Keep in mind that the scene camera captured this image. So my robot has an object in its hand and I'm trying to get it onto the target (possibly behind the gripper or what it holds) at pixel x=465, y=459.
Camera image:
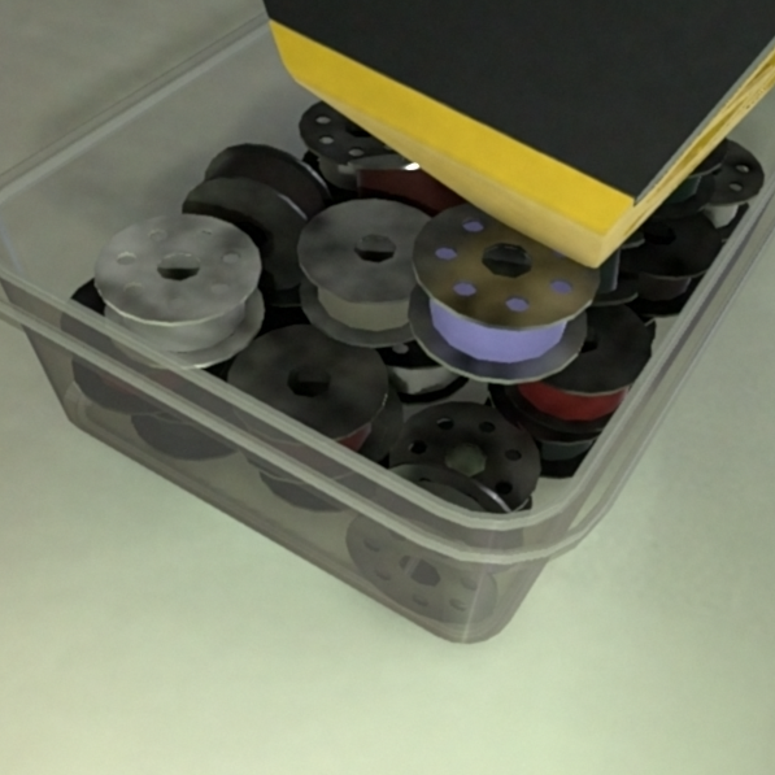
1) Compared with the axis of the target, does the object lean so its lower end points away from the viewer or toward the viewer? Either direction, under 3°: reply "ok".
ok
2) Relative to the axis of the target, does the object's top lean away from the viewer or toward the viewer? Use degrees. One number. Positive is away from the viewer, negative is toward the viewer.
0.7
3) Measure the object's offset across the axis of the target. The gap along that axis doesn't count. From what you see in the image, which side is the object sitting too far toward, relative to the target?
The right
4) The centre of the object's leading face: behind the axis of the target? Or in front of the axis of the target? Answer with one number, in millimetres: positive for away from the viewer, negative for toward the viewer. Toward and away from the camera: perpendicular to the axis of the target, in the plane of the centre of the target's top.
-1
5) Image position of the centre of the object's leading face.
(497, 316)
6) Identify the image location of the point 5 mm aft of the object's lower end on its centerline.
(503, 285)
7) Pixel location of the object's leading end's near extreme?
(487, 382)
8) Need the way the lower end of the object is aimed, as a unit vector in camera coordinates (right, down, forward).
[-0.13, 0.68, 0.72]
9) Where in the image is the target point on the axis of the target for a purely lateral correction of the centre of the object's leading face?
(488, 308)
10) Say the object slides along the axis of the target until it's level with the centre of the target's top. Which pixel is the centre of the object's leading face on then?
(473, 466)
